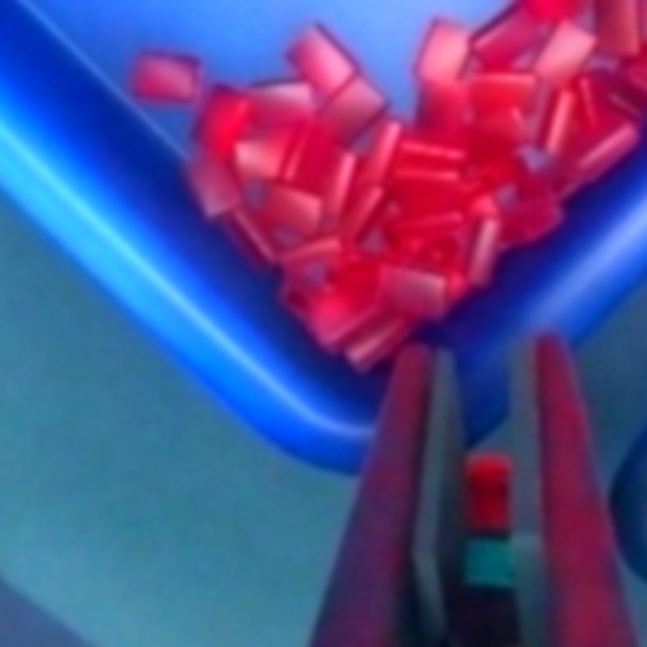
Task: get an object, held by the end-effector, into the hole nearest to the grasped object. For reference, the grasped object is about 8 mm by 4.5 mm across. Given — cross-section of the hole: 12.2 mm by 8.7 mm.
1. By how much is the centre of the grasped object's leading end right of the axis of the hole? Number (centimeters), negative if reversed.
0.04

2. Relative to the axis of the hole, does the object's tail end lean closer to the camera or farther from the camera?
closer

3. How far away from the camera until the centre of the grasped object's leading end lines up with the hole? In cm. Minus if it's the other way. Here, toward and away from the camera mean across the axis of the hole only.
-0.03

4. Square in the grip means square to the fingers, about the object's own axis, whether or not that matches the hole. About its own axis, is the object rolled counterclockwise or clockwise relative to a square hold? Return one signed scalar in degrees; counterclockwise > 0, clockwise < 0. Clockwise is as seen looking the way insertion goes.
0

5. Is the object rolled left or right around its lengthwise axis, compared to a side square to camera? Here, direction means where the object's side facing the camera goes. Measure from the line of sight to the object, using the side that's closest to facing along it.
right

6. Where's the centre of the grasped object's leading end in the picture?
[491, 516]

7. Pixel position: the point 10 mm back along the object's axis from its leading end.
[498, 473]

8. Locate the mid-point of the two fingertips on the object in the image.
[490, 416]

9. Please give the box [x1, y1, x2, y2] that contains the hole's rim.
[439, 540, 524, 584]

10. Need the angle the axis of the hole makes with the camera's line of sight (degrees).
49°

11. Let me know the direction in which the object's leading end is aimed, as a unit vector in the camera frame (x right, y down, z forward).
[-0.10, 0.71, 0.70]

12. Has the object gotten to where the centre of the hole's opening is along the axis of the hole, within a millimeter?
no

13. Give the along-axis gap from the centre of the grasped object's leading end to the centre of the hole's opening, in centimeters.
0.85 cm

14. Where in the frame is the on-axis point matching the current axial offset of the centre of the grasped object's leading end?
[488, 516]

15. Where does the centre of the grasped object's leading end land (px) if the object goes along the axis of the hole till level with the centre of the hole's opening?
[484, 561]
